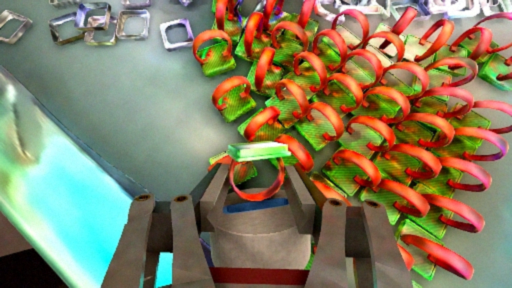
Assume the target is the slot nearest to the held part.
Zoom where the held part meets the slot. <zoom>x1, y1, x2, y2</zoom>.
<zoom>190, 120, 310, 240</zoom>
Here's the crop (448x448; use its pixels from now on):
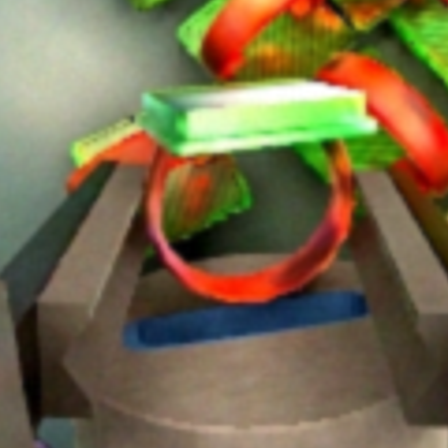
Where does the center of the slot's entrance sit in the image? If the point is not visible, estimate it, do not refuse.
(256, 317)
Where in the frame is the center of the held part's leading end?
(256, 295)
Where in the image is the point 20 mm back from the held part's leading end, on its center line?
(252, 212)
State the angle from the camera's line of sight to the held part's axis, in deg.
66
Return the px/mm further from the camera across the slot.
2.0
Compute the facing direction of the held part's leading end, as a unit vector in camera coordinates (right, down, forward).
[0.05, 0.99, 0.12]
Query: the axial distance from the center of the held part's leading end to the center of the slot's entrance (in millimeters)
2
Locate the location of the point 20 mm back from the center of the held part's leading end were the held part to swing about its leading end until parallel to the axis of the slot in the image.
(252, 211)
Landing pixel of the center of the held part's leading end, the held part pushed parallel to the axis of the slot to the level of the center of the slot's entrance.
(256, 305)
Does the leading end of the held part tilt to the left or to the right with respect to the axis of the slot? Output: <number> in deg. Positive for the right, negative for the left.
0
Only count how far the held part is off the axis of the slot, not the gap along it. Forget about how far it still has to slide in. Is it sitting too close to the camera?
No
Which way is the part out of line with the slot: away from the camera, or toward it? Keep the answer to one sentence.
It is out of line away from the camera.
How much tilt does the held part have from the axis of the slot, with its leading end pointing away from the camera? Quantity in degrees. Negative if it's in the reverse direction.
1
